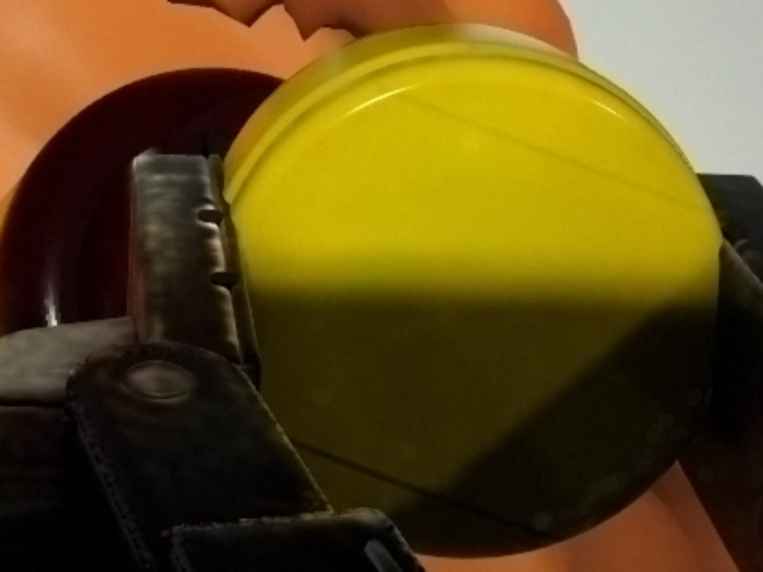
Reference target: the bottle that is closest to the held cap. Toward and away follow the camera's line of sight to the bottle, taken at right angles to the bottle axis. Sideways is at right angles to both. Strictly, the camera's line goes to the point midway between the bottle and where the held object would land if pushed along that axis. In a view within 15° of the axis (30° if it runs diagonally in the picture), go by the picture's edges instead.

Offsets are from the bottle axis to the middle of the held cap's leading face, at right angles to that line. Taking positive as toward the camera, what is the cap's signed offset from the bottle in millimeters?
-3.2 mm

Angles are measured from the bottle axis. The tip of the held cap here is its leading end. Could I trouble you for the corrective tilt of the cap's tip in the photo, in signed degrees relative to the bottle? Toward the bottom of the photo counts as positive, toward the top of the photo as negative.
+19°

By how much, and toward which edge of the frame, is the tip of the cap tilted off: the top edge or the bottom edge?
19° toward the top edge

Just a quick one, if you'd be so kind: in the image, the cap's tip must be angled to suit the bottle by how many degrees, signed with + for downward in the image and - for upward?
+19°

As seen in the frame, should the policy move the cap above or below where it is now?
Above

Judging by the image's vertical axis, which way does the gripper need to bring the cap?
Up

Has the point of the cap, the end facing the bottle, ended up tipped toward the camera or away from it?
Away from it
